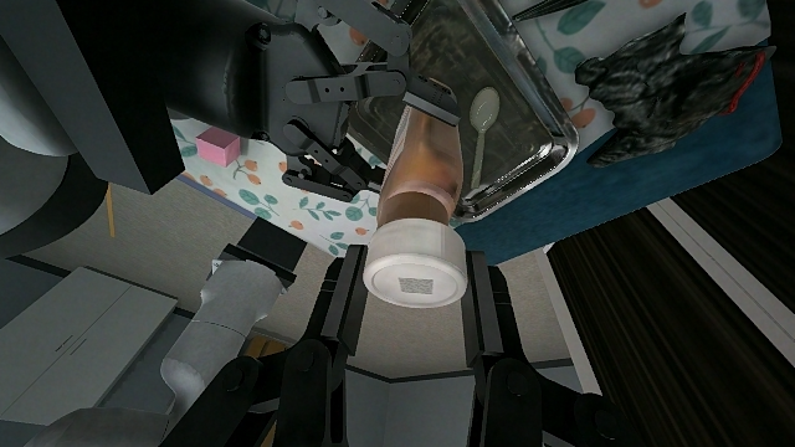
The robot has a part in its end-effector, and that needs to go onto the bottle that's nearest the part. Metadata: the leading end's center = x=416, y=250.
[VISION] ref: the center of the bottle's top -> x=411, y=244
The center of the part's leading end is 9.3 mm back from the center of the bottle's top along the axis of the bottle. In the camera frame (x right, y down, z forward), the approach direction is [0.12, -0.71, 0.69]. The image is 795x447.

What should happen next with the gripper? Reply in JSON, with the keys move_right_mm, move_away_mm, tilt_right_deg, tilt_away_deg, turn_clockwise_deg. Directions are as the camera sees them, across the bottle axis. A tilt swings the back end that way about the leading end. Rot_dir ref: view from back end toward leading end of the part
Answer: {"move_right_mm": -2.6, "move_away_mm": 7.6, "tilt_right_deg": -1, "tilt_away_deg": -2, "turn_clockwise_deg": 0}
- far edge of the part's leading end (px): x=414, y=274
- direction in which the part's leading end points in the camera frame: [0.11, -0.74, 0.67]
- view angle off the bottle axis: 51°
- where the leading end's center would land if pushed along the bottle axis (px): x=417, y=234
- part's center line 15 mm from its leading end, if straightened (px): x=414, y=280
